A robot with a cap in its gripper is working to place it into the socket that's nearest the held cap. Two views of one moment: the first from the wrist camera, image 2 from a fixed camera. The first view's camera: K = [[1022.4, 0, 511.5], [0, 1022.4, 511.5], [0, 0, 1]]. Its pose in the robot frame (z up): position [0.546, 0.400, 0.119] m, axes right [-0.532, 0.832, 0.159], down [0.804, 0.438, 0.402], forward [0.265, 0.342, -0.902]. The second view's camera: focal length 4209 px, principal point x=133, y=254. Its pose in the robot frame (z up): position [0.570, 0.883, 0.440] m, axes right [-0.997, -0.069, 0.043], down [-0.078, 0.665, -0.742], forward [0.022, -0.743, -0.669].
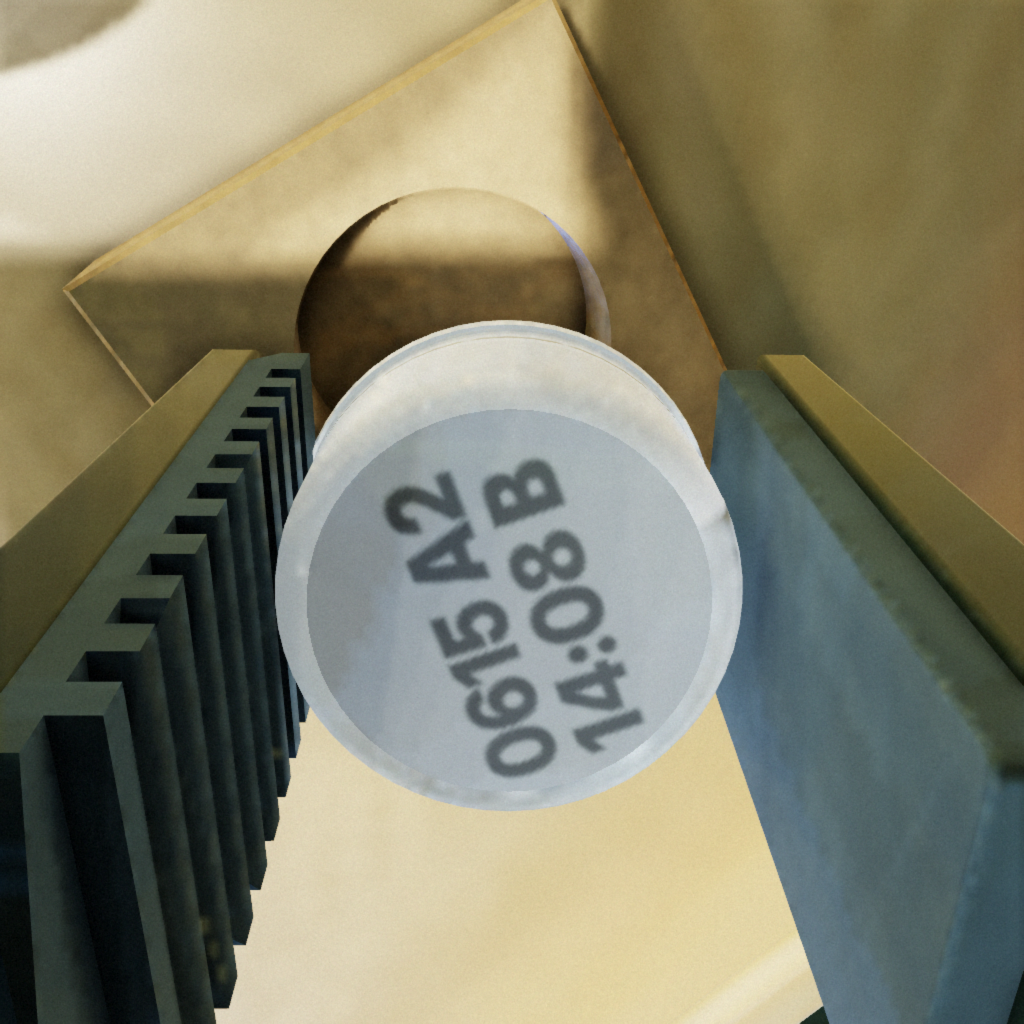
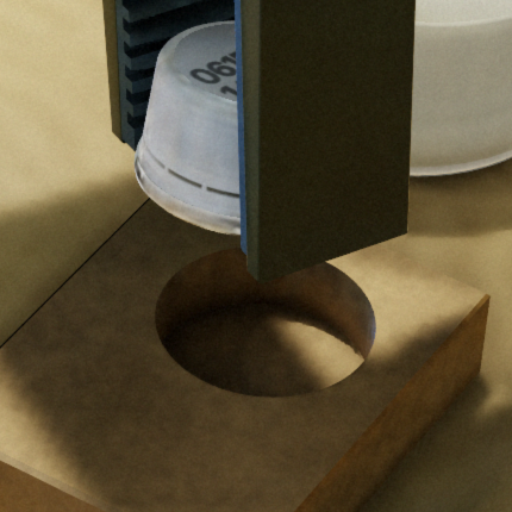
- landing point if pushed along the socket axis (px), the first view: x=463, y=408
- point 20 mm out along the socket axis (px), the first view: x=482, y=414
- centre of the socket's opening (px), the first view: x=456, y=353
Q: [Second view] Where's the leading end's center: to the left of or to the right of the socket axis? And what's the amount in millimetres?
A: left, 4.7 mm
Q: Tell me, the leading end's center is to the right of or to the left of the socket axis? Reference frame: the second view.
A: left
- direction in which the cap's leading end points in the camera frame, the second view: [-0.11, 0.86, 0.50]
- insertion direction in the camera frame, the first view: [-0.16, -0.40, 0.90]
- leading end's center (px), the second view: x=244, y=184
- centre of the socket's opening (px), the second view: x=265, y=320
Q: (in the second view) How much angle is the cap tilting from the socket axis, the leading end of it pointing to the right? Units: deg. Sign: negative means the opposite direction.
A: -3.1
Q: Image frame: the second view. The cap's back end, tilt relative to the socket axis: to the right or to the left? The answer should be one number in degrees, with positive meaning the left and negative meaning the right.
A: -3.1
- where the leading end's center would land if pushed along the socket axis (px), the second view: x=232, y=335
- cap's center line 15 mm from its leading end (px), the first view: x=508, y=584
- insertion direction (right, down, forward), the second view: [-0.04, 0.74, 0.67]
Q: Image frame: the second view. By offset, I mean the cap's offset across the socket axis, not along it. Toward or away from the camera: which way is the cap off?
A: Toward the camera
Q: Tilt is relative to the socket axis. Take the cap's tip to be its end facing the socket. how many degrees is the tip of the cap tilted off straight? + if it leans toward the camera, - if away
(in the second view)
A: +11.9°
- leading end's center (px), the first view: x=506, y=523
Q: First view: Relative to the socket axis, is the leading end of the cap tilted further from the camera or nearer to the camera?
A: further
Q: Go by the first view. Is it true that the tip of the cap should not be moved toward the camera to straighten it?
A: No
